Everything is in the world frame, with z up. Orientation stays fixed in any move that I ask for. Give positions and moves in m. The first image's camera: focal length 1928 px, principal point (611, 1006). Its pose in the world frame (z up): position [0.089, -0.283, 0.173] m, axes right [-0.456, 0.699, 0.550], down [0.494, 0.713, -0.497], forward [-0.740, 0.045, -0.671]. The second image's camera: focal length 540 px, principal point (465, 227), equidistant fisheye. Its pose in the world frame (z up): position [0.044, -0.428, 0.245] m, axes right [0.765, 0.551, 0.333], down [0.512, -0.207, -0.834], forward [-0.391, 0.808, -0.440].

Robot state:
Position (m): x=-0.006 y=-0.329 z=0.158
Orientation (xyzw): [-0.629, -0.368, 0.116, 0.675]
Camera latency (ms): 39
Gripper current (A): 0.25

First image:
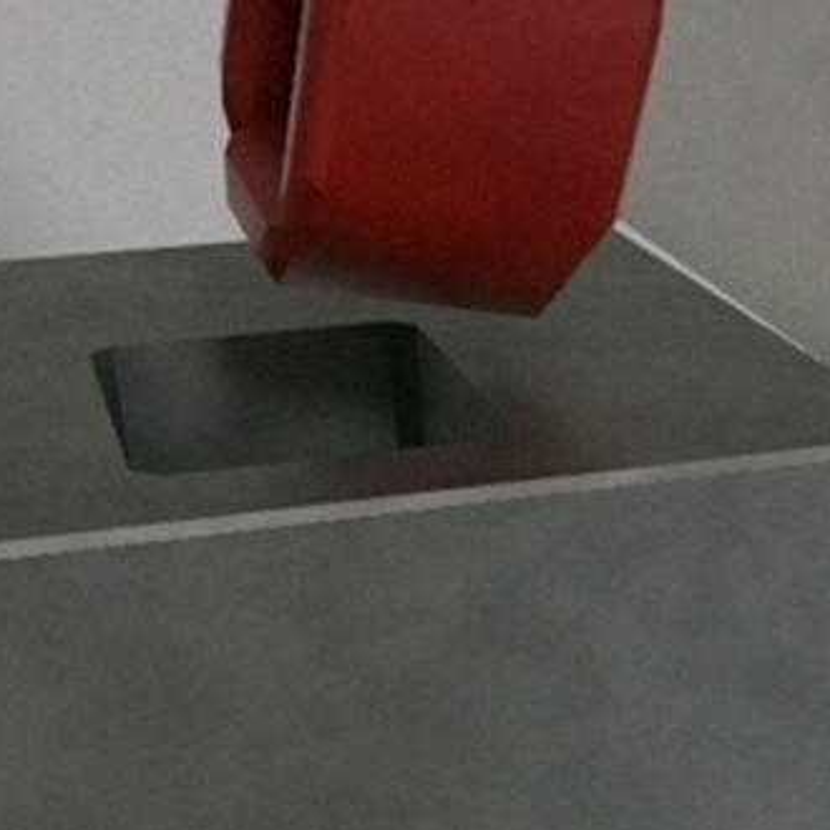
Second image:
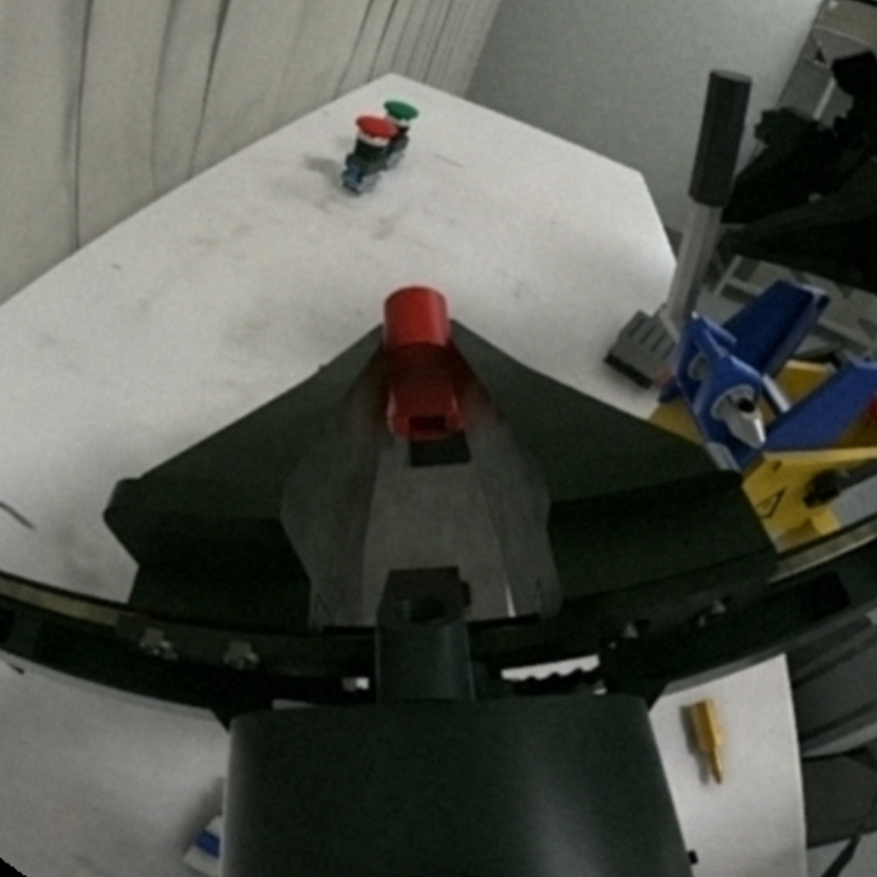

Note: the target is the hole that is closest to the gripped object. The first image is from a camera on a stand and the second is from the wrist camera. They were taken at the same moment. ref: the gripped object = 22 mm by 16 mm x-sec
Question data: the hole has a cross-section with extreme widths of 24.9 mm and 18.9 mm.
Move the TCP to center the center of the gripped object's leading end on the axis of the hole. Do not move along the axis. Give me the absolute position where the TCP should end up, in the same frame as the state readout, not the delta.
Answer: x=-0.002 y=-0.332 z=0.155
